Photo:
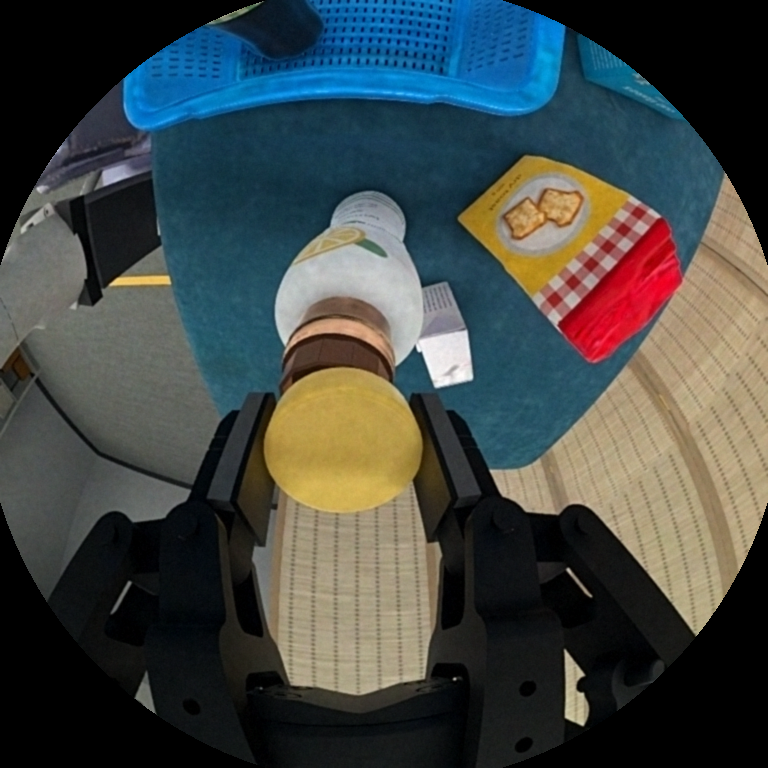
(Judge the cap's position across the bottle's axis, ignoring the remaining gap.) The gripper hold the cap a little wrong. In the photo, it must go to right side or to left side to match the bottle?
Left side
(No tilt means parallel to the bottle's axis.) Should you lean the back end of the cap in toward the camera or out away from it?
away
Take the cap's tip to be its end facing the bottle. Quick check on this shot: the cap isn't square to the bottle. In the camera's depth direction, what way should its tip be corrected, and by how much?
Toward the camera, 24.5°
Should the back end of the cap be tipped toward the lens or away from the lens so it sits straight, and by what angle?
Away from the lens, 24.5°
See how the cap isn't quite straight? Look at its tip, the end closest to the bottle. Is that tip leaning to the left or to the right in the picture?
Left
